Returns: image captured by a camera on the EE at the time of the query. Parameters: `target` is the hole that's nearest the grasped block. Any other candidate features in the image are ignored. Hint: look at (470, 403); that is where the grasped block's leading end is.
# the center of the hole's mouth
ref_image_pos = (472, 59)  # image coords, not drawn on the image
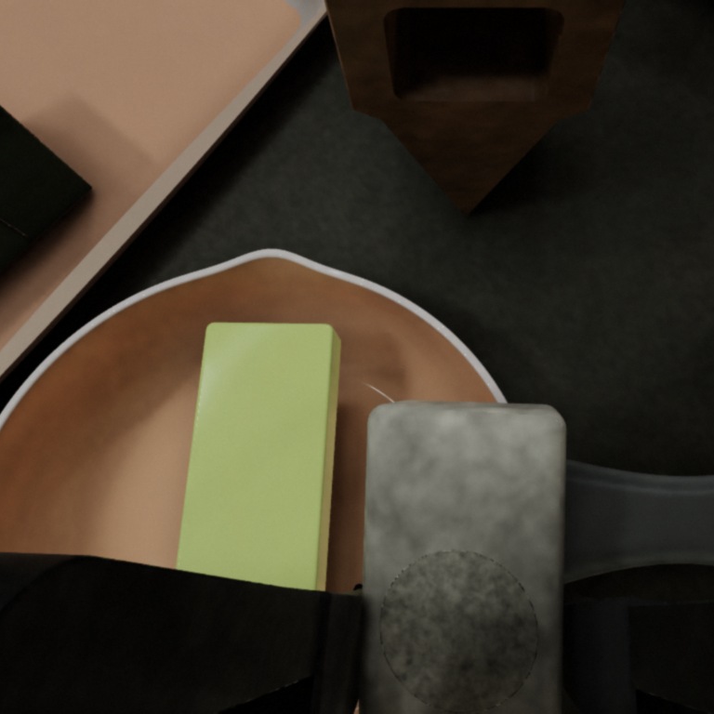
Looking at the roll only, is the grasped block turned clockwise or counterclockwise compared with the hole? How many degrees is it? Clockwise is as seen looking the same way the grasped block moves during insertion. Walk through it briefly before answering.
Across its leading end, its midline runs from (384, 401) to (561, 406)
Matched to the hole, that would run from (382, 401) to (560, 406)
So it's rolled about 8° counterclockwise
Answer: 8° counterclockwise
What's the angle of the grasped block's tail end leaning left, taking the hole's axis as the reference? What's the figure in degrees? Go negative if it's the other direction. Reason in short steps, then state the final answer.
Leading end at (470, 403)
30 mm back along its center line: (466, 589)
If it were straight, that would be at (470, 600)
The difference has a component of 4.1 px left
At about 6.4 px/mm, that's 4.1 / 6.4 = 0.6 mm
Its tail end leans asin(0.6 / 30) = 1° that way, so its leading end points right
Answer: +1
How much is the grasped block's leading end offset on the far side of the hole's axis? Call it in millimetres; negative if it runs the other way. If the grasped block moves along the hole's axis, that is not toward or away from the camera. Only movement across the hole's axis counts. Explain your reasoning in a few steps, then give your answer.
Leading end at (470, 403), hole at (472, 59)
Gap along the axis ≈ 63.4 mm
Pushed straight in, it lands at (471, 77)
Its miss has a component of 18.5 px to the far side
Scale that way ≈ 3.96 px/mm
Offset = 18.5 / 3.96 = 4.7 mm
Answer: +4.7
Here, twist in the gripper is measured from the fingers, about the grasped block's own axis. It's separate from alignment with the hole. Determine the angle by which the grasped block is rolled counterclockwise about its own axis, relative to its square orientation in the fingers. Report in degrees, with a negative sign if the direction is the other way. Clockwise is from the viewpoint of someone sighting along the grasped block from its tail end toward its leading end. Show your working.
Across its leading end, its midline runs from (384, 401) to (561, 406)
Square in the fingers, that would run from (382, 401) to (560, 406)
So it's rolled about 7° counterclockwise
Answer: +7
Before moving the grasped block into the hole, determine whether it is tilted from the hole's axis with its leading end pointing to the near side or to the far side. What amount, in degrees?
12° to the near side
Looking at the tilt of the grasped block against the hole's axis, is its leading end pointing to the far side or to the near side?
near side
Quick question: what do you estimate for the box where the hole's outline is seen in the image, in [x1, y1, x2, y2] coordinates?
[381, 7, 567, 101]
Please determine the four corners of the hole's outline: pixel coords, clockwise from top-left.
(381, 7), (567, 7), (546, 101), (394, 101)
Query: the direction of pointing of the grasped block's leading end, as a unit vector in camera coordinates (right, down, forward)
[0.03, -1.00, 0.04]
